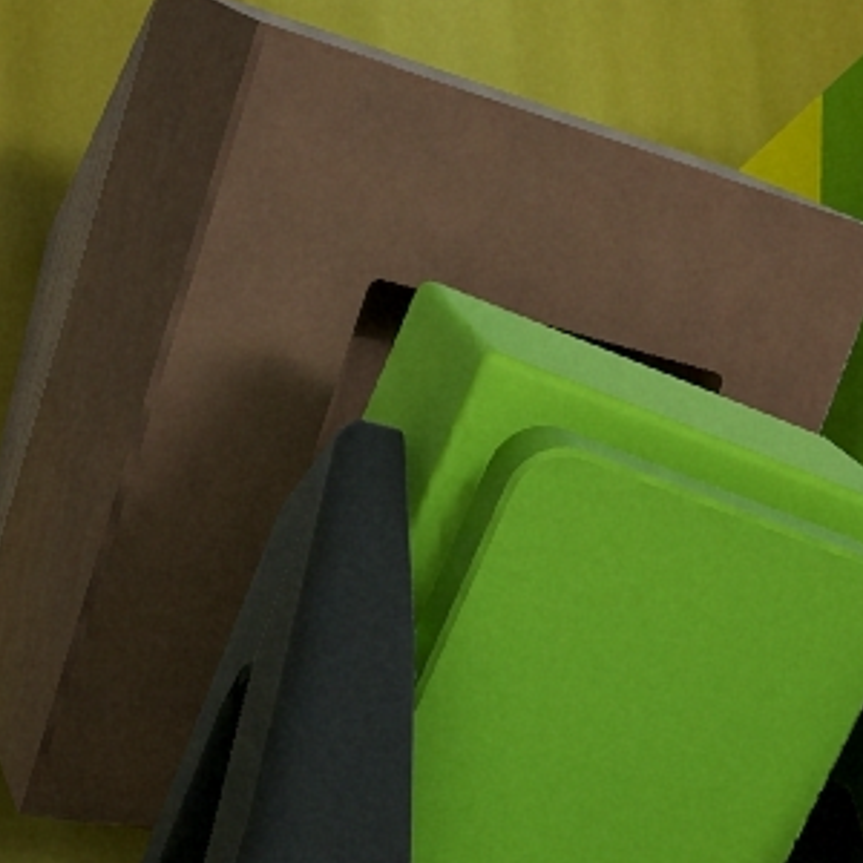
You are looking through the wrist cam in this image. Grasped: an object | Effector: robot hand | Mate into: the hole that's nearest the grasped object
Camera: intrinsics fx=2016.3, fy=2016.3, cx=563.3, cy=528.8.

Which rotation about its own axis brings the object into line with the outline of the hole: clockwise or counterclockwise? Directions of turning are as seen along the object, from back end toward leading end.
Counterclockwise
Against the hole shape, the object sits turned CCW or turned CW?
CW
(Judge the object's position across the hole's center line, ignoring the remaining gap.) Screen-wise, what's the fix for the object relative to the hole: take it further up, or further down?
Take it further down on the screen.
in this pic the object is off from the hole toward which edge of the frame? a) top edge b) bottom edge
a
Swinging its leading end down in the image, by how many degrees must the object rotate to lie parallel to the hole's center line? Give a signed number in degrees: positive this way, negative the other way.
-2
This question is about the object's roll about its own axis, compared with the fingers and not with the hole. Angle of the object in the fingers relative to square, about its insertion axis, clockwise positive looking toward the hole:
+6°
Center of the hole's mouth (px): (491,518)
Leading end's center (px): (540,572)
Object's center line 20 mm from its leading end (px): (623,687)
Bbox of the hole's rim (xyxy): [243, 276, 725, 728]
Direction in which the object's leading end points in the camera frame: [-0.26, -0.33, 0.91]
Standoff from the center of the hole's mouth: 23.1 mm
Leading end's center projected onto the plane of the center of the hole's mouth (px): (424,464)
